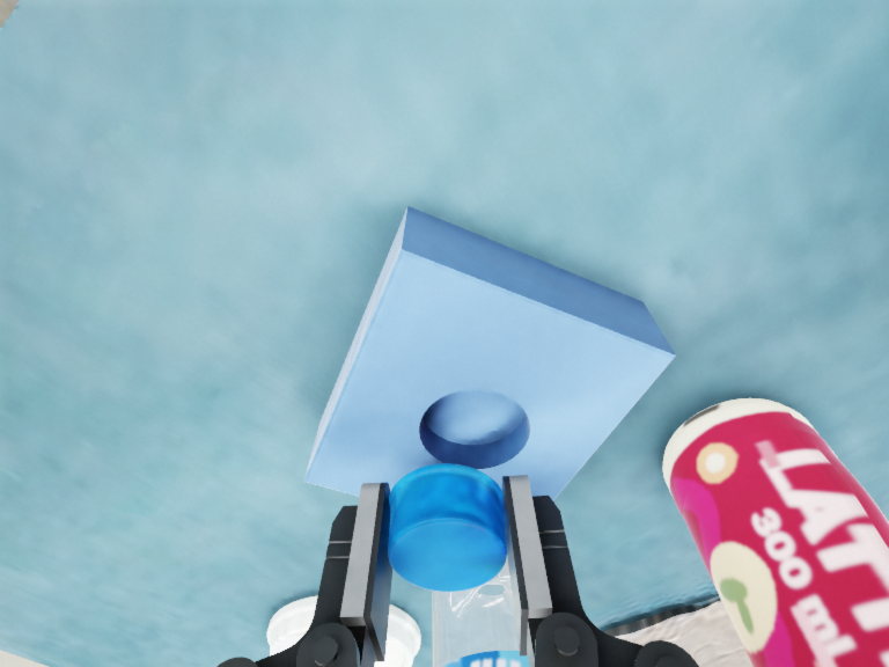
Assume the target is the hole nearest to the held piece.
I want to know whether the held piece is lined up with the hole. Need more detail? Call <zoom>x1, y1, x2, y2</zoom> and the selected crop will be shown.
<zoom>290, 340, 550, 600</zoom>
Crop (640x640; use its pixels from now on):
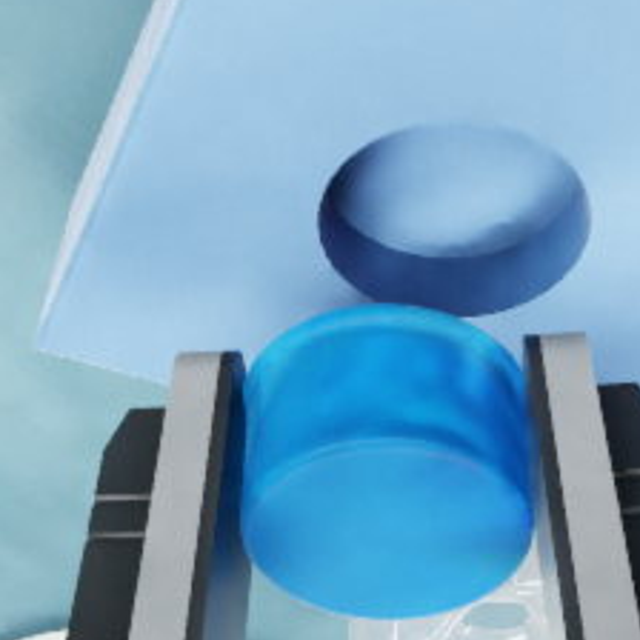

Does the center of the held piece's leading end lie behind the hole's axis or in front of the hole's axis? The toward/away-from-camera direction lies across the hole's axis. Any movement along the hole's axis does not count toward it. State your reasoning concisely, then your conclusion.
Leading end at [385, 400], hole at [454, 225]
Gap along the axis ≈ 20.8 mm
Pushed straight in, it lands at [384, 264]
Its miss has a component of 37.1 px away from the viewer
Scale that way ≈ 5.69 px/mm
Offset = 37.1 / 5.69 = 6.5 mm
So: Behind

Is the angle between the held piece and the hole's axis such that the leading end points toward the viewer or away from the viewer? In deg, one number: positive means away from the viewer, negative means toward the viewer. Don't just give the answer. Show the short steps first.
Leading end at [385, 400]
10 mm back along its center line: [387, 476]
If it were straight, that would be at [386, 477]
The difference has a component of 1.2 px toward the viewer
At about 5.73 px/mm, that's 1.2 / 5.73 = 0.2 mm
Its rear end leans asin(0.2 / 10) = 1° that way, so its leading end points away from the viewer
So: 1

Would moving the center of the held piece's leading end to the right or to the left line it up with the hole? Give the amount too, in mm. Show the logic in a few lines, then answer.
Leading end at [385, 400], hole at [454, 225]
Gap along the axis ≈ 20.8 mm
Pushed straight in, it lands at [384, 264]
Its miss has a component of 71.0 px to the left
Scale that way ≈ 7.98 px/mm
Offset = 71.0 / 7.98 = 8.9 mm
So: Right, 8.9 mm
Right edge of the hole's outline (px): [592, 220]
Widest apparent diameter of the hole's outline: 274 px
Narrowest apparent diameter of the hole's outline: 196 px
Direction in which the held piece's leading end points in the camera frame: [-0.01, -0.54, 0.84]
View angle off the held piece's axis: 51°
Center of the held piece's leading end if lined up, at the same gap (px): [463, 360]
